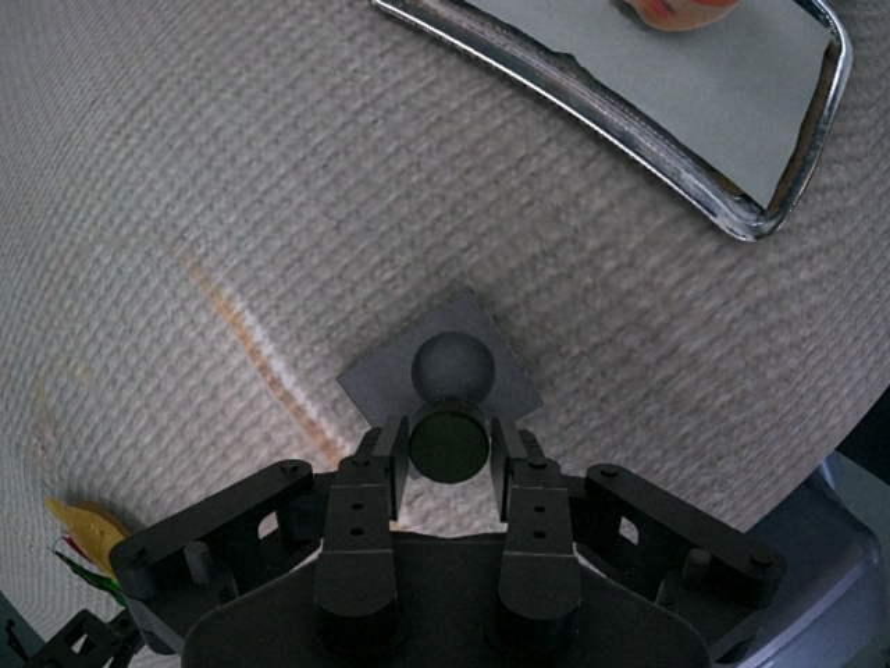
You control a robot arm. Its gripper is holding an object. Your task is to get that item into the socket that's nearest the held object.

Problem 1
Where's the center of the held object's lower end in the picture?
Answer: (449,430)
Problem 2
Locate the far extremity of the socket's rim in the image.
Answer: (451,412)
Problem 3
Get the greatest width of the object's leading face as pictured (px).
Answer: 79 px
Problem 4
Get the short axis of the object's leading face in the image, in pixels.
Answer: 71 px
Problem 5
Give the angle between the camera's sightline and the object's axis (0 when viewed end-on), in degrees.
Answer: 23.7°
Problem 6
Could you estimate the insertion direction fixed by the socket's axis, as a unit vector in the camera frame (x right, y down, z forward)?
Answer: [0.03, -0.20, 0.98]
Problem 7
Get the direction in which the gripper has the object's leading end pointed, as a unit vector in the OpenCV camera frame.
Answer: [0.02, -0.20, 0.98]
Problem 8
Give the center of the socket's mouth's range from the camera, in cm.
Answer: 18.8 cm
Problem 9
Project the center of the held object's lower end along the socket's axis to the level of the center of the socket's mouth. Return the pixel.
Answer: (450,416)
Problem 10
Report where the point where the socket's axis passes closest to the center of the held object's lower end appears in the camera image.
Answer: (452,384)
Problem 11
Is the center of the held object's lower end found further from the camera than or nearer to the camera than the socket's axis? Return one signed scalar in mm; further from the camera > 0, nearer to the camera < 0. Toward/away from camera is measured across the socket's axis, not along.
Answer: +20
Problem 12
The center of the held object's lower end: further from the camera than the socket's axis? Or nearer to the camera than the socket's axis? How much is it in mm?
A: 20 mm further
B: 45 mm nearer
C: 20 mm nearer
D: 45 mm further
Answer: A
